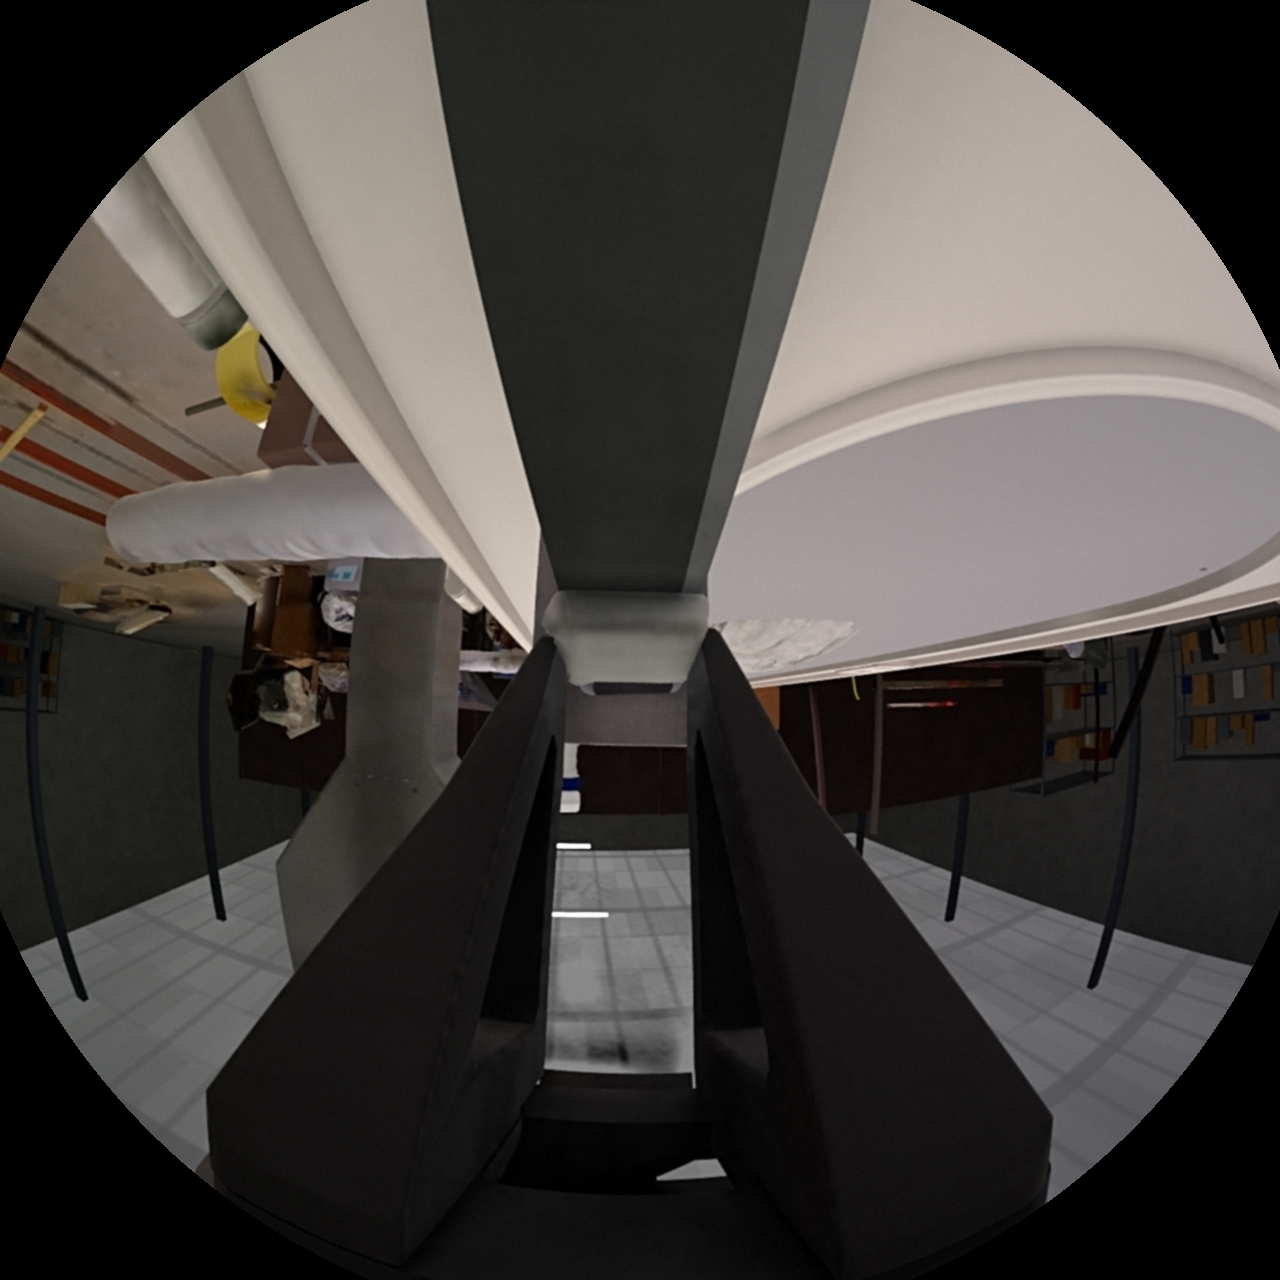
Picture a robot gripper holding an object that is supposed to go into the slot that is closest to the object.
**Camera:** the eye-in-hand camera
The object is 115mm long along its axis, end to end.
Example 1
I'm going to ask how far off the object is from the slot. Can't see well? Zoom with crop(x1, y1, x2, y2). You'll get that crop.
crop(250, 290, 920, 960)
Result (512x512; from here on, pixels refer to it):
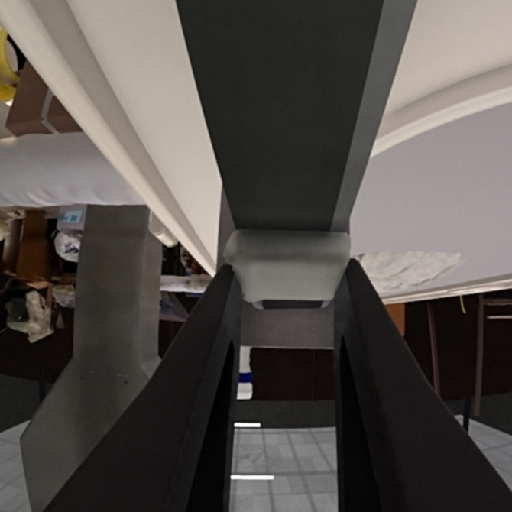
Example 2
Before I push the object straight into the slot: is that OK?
No. Tilt the object's tail end 12° toward the bottom of the picture, pivoting on its leading end. Then push it straight in.
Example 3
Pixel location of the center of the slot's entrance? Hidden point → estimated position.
(291, 295)
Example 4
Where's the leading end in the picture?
(289, 291)
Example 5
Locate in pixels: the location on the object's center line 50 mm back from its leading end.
(292, 166)
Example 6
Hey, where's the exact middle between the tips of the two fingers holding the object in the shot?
(287, 277)
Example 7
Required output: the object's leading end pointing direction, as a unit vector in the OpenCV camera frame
[-0.03, 0.34, 0.94]
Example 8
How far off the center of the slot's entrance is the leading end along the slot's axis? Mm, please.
Unclear when looking along the axis: roughly 14 to 26 mm. A look from the side would help.
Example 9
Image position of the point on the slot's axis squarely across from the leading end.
(289, 289)
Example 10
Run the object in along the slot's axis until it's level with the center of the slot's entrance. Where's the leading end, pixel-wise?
(291, 296)
